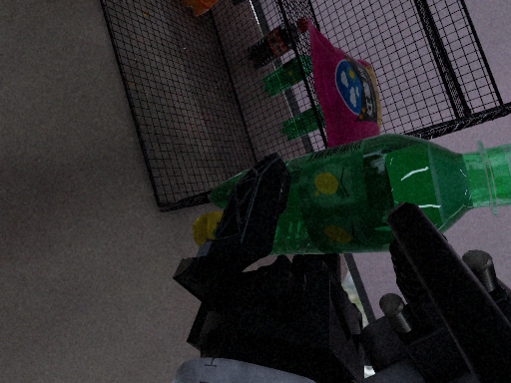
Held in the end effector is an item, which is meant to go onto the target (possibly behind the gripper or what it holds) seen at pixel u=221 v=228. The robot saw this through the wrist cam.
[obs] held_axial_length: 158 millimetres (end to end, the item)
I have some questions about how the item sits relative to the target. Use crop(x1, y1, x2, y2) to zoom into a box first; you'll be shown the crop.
crop(120, 50, 360, 290)
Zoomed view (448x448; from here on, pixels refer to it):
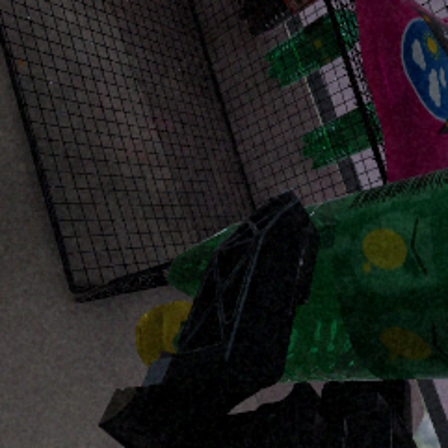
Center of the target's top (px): (189, 333)
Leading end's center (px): (210, 308)
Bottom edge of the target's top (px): (198, 366)
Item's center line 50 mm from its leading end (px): (323, 291)
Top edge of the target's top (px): (179, 300)
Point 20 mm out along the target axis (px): (225, 322)
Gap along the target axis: 21.0 mm
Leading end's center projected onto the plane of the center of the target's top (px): (173, 320)
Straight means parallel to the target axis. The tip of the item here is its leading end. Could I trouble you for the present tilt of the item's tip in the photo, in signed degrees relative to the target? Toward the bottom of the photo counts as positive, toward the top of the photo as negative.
-6.8°
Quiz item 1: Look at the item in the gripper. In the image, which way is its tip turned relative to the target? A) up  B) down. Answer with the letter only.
A
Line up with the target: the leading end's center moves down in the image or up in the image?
Down
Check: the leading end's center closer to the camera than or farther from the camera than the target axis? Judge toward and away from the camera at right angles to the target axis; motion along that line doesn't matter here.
Closer
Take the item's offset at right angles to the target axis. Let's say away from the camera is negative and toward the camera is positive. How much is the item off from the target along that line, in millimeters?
+7.2 mm
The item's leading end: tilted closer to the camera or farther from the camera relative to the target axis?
Farther
